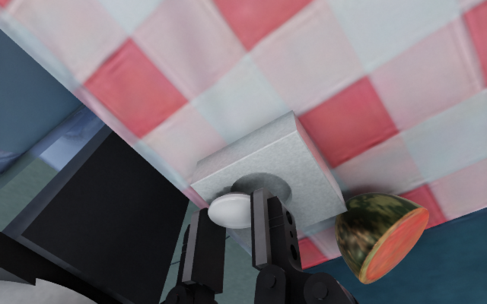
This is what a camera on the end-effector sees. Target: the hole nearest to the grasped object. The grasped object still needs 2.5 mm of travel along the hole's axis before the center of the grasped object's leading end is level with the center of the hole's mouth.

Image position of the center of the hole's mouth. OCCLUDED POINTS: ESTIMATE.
(260, 197)
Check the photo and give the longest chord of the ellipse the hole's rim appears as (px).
63 px
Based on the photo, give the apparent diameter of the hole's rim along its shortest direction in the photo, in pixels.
47 px
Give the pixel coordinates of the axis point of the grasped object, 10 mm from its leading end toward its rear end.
(236, 219)
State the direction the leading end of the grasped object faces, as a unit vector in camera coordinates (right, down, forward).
[0.00, -0.73, 0.68]
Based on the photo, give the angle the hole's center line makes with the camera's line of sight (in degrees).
42.6 degrees
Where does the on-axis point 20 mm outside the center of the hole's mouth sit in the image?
(260, 226)
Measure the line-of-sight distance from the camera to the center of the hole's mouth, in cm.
15.3 cm
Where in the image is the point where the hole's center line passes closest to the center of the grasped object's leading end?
(260, 200)
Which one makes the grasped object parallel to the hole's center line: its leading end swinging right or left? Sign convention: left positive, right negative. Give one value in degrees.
-3.0
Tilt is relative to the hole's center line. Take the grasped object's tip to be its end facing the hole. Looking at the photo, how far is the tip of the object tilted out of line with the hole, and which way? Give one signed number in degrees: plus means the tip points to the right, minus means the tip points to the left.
-3.0°
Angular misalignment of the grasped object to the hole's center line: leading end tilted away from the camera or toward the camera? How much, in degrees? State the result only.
toward, 13.5 degrees
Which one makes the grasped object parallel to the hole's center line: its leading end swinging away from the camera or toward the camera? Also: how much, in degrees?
away, 13.5 degrees
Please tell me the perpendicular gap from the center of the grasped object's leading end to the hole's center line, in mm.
12 mm
